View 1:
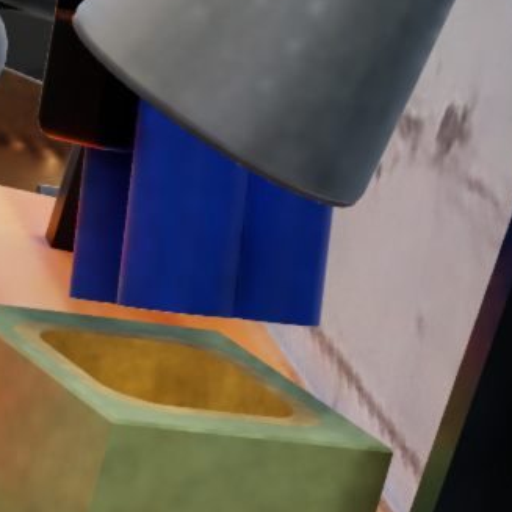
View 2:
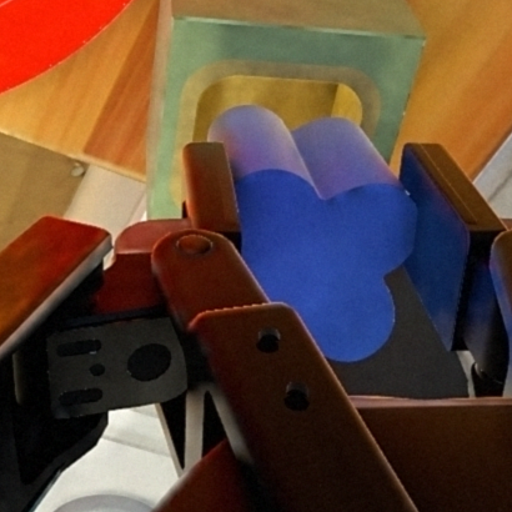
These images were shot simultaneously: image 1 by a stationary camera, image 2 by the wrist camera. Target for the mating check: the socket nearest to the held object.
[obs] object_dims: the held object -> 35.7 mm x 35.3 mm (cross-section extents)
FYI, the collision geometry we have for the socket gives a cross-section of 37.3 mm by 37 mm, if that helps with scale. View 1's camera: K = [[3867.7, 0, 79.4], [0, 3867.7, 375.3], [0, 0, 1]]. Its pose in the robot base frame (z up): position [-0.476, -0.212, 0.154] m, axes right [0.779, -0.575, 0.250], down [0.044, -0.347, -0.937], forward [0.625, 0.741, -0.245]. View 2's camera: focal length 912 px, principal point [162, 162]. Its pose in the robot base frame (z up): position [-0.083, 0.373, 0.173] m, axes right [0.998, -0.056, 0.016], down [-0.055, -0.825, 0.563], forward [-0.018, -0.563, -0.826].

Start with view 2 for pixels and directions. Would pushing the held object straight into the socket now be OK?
Not yet. Tilt the held object's tail end 3° to the left and 14° away from the viewer, pivoting on its leading end. Roll it 4° anticlockwise, as seen from its tail end. Shift the held object 2.3 mm toward the viewer. Then guide it straight in.

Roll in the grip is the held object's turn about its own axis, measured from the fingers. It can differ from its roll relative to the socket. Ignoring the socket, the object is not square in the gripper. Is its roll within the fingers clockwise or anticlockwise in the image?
Clockwise

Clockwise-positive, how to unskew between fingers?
-9°

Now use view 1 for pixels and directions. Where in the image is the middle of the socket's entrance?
[167, 373]

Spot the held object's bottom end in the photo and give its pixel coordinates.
[193, 312]

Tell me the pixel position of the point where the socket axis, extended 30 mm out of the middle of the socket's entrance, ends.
[213, 202]

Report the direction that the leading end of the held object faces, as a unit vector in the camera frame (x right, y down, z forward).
[-0.11, 0.99, 0.04]

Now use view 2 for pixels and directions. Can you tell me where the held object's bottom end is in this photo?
[279, 187]

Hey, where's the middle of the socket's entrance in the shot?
[272, 150]

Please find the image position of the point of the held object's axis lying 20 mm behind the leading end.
[293, 224]

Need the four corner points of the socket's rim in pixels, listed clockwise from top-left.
[201, 71], [370, 84], [335, 219], [182, 209]

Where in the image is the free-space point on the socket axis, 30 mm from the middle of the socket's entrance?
[289, 232]

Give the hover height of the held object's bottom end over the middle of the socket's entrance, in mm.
11.6

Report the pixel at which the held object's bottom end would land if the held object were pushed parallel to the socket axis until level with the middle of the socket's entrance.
[273, 158]

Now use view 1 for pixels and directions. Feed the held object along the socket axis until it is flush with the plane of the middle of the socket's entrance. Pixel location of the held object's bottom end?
[176, 377]

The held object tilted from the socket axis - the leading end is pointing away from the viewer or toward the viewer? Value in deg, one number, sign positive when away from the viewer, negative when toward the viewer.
-11
